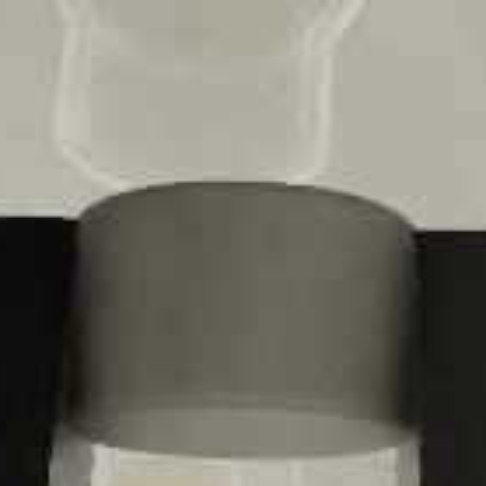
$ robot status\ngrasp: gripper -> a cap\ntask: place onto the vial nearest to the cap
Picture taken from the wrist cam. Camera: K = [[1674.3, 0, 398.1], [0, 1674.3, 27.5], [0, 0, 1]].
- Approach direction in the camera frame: [-0.01, -0.82, 0.57]
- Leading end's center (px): (247, 227)
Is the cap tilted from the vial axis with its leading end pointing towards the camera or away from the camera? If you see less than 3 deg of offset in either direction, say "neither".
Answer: Towards
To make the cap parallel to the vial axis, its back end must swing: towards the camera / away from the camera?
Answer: Towards
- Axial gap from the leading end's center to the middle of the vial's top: 3 mm
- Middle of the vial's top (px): (191, 161)
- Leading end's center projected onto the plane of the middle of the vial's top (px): (249, 183)
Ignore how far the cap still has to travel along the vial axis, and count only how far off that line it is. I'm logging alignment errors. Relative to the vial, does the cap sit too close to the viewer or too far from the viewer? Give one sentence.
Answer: It sits too far from the viewer.
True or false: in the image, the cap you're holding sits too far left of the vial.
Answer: False
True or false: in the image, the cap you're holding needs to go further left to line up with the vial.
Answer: True
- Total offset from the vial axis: 4 mm
